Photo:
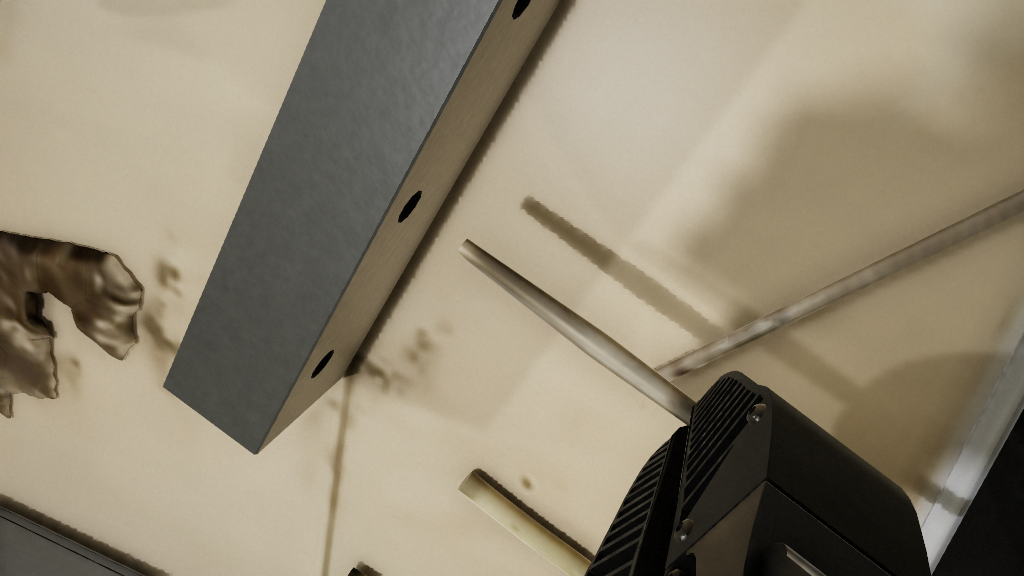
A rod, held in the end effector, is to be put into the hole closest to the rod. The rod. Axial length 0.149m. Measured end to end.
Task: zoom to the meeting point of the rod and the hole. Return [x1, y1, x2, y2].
[340, 80, 600, 340]
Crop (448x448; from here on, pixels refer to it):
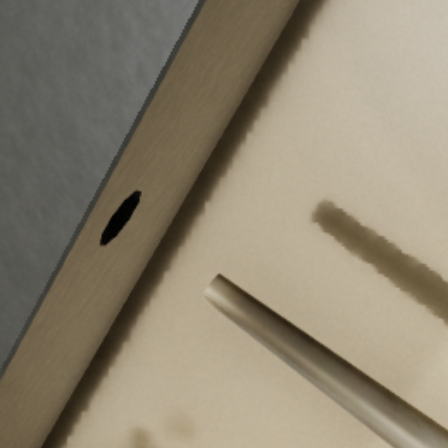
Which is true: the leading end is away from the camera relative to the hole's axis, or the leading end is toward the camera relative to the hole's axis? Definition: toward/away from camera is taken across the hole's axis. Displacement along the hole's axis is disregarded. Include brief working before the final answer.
Leading end at (210, 285), hole at (120, 218)
Gap along the axis ≈ 15.1 mm
Pushed straight in, it lands at (116, 217)
Its miss has a component of 3.8 px toward the camera
Scale that way ≈ 1.71 px/mm
Offset = 3.8 / 1.71 = 2.2 mm
Answer: Toward
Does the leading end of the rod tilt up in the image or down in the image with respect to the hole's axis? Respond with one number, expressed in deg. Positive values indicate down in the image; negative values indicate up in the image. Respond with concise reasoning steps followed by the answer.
Leading end at (210, 285)
30 mm back along its center line: (400, 424)
If it were straight, that would be at (402, 422)
The difference has a component of 2.8 px down in the image
At about 7.88 px/mm, that's 2.8 / 7.88 = 0.4 mm
Its tail end leans asin(0.4 / 30) = 1° that way, so its leading end points up in the image
Answer: -1
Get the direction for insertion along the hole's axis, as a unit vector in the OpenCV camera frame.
[-0.81, -0.58, 0.05]
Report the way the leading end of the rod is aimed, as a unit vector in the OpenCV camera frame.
[-0.81, -0.59, 0.06]
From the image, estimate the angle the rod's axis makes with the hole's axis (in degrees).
1°
